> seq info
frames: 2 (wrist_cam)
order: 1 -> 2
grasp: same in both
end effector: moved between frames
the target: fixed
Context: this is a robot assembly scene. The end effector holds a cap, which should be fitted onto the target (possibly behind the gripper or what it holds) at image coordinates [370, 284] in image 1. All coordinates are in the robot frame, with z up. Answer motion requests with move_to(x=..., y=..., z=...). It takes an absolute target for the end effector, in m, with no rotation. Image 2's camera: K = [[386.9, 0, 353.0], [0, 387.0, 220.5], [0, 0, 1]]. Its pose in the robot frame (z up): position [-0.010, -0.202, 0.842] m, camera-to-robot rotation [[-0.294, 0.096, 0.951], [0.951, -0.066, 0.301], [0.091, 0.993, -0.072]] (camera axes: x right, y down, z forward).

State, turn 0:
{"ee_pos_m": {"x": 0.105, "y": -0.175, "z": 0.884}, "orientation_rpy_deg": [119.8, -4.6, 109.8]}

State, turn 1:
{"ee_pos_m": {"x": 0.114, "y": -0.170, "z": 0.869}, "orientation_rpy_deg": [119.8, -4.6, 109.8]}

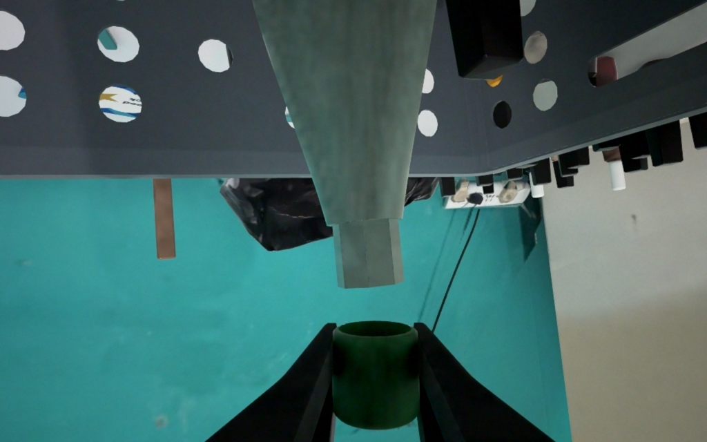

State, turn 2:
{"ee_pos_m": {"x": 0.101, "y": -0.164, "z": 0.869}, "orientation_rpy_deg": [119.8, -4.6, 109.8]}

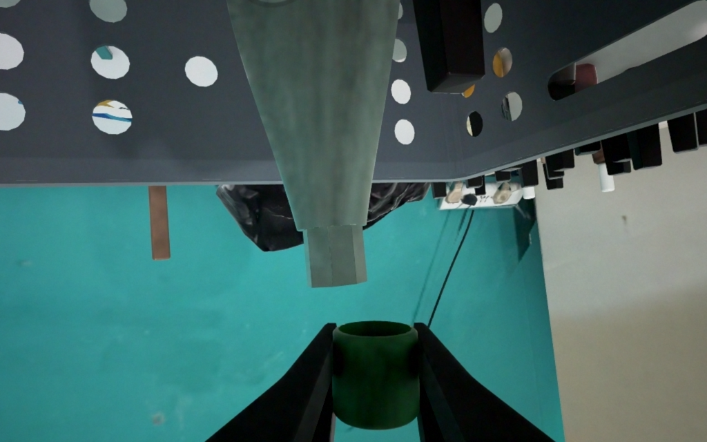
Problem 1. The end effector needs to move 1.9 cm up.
move_to(x=0.101, y=-0.164, z=0.888)
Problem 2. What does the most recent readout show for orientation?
[119.8, -4.6, 109.8]
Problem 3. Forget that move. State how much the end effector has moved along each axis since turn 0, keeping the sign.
{"x": -0.004, "y": 0.011, "z": -0.015}
